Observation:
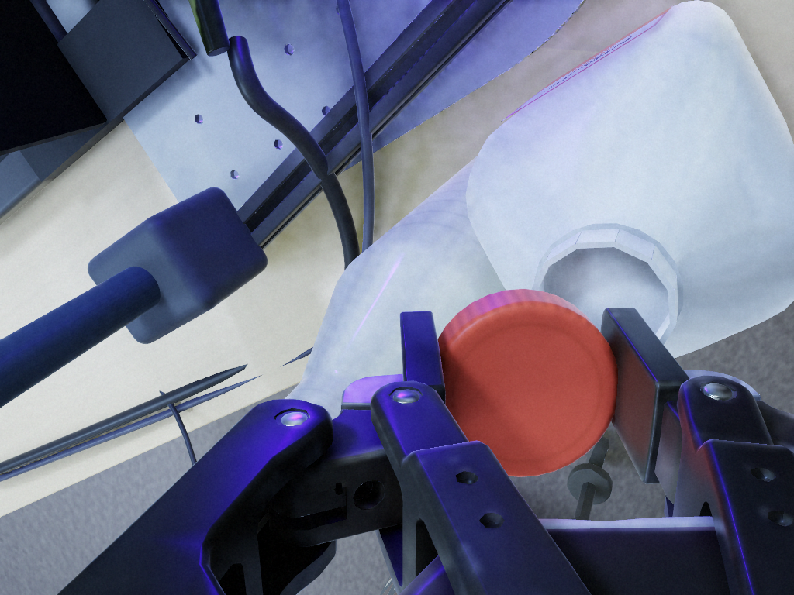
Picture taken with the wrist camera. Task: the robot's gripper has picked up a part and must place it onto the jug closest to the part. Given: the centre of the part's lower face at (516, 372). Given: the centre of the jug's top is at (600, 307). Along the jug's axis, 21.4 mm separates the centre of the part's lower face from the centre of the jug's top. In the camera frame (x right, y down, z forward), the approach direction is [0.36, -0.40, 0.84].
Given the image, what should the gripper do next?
Tilt the part's back end 19° to the left and 15° further from the camera, pivoting on its leading end. Move the part 12.2 mm to the right and 12.2 mm nearer to the camera. Then push it straight on.
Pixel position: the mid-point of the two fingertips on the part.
(514, 346)
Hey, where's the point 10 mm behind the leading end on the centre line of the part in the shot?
(524, 389)
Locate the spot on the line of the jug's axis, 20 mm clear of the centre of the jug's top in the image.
(587, 346)
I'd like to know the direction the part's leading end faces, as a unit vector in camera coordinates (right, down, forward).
[-0.01, -0.27, 0.96]
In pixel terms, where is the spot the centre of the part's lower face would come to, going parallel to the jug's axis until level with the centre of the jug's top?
(535, 330)
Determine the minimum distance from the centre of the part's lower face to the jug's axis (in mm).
17.3 mm
